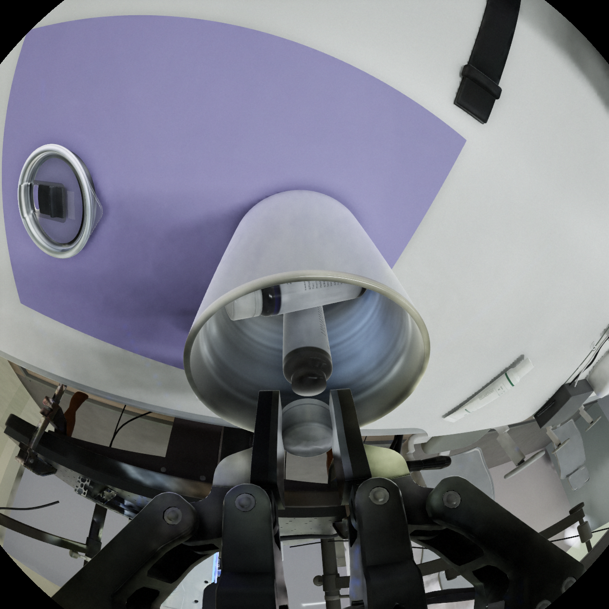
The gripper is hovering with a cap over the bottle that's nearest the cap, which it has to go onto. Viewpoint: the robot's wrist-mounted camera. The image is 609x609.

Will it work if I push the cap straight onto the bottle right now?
No. Swing the cap's back end 15.2 degrees further from the camera, pivoting on its leading end. Move the cap 2.0 mm to the right and 2.8 mm further from the camera. Then slide it straight on.
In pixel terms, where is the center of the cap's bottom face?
(306, 417)
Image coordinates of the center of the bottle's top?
(309, 386)
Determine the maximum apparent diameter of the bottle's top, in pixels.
35
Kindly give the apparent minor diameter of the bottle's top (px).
21
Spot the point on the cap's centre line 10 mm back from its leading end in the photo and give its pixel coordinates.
(307, 435)
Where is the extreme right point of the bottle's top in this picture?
(326, 385)
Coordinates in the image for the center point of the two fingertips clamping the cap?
(306, 408)
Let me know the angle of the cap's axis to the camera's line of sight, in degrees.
44.9
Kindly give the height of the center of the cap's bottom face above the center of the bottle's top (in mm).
17.8
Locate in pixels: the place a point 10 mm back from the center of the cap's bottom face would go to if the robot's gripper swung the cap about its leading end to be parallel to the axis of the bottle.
(308, 438)
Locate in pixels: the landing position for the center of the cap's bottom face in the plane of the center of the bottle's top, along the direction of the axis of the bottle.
(304, 383)
